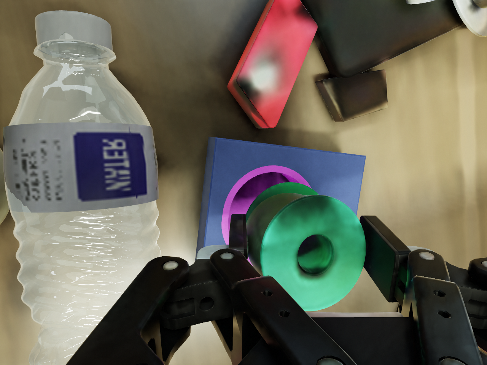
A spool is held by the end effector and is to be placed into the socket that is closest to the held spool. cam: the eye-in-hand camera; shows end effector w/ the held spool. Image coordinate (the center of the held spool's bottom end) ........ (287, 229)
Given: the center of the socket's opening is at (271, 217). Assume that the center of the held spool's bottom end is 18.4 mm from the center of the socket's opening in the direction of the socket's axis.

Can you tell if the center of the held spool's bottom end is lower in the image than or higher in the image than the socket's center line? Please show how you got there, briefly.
Leading end at (287, 229), socket at (271, 217)
Gap along the axis ≈ 18.4 mm
Pushed straight in, it lands at (276, 221)
Its miss has a component of 4.1 px toward the bottom of the picture
Scale that way ≈ 1.73 px/mm
Offset = 4.1 / 1.73 = 2.4 mm
=> lower
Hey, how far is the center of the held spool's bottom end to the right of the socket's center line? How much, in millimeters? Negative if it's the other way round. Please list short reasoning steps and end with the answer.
Leading end at (287, 229), socket at (271, 217)
Gap along the axis ≈ 18.4 mm
Pushed straight in, it lands at (276, 221)
Its miss has a component of 5.2 px to the right
Scale that way ≈ 1.69 px/mm
Offset = 5.2 / 1.69 = 3.1 mm
=> +3.1
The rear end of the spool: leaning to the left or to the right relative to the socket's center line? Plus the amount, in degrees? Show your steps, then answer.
Leading end at (287, 229)
30 mm back along its center line: (310, 248)
If it were straight, that would be at (310, 247)
The difference has a component of 0.2 px to the right
At about 2.14 px/mm, that's 0.2 / 2.14 = 0.1 mm
Its rear end leans asin(0.1 / 30) = 0° that way
=> 0°
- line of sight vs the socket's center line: 22°
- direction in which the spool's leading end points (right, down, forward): [-0.23, -0.14, 0.96]
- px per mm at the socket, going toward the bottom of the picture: 1.7
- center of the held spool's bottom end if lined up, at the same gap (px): (281, 225)
